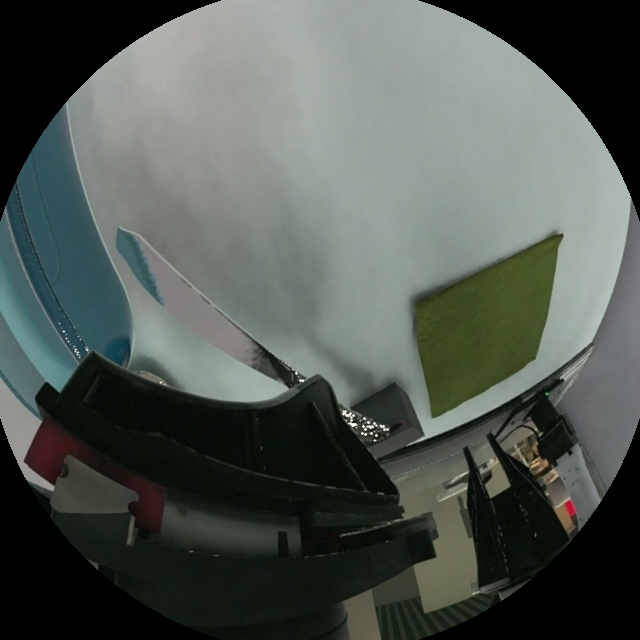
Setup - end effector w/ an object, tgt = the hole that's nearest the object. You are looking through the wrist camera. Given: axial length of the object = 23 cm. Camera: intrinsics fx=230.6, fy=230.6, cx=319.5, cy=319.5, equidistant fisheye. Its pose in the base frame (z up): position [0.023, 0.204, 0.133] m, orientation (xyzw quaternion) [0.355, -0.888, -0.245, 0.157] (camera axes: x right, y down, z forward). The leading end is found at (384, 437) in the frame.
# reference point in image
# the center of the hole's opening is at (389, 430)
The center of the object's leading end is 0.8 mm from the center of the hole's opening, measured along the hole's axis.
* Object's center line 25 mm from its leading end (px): (369, 429)
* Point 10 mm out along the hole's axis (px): (384, 427)
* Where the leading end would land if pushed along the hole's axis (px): (384, 438)

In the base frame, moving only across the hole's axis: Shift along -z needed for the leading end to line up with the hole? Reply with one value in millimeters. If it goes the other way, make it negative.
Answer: +4.5

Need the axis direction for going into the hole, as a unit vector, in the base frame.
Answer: [-1.00, 0.08, 0.00]

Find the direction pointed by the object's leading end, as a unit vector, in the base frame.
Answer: [-1.00, 0.06, 0.04]

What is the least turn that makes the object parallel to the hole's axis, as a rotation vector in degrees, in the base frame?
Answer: [0, -2, -1]

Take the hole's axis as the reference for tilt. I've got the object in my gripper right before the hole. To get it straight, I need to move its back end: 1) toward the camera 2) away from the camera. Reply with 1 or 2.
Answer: 1

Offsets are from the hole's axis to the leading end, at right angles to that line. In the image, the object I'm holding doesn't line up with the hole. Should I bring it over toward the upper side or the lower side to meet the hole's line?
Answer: upper
